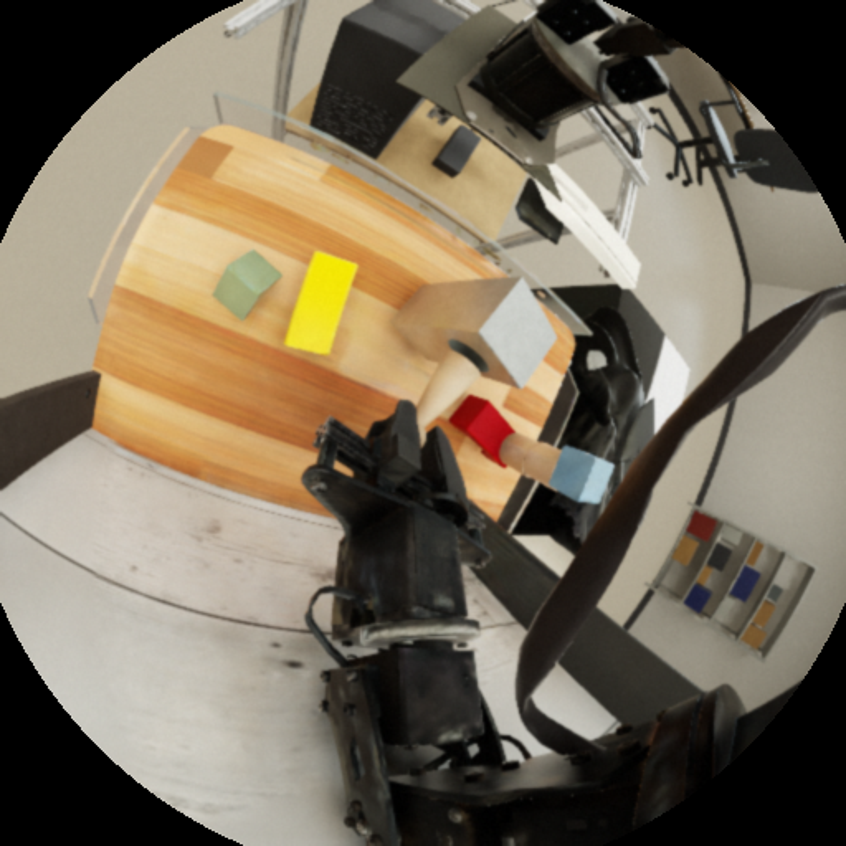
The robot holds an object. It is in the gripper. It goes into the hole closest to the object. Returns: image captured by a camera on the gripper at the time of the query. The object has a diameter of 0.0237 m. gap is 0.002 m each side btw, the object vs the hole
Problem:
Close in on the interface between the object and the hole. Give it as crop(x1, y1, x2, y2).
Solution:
crop(370, 310, 540, 480)
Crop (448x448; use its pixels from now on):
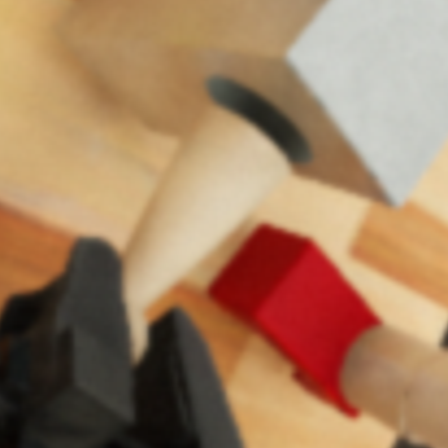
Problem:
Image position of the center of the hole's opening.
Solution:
(258, 121)
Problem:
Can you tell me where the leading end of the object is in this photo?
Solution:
(245, 139)
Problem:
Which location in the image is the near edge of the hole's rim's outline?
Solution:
(271, 103)
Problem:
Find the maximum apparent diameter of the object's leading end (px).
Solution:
112 px
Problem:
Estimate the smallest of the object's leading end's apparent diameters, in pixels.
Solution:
30 px
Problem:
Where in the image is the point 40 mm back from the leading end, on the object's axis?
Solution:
(130, 291)
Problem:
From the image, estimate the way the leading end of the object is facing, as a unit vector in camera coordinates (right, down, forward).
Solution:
[0.61, -0.79, 0.05]
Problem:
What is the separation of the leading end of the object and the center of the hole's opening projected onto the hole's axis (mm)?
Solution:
4.3 mm
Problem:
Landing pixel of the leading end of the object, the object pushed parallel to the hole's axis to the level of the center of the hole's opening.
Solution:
(257, 124)
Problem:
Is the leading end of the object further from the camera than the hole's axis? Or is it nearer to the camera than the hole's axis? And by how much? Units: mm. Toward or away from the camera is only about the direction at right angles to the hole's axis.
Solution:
Unclear from this view: somewhere between 0.0 mm and 13.0 mm further. A closer look or another angle would help.
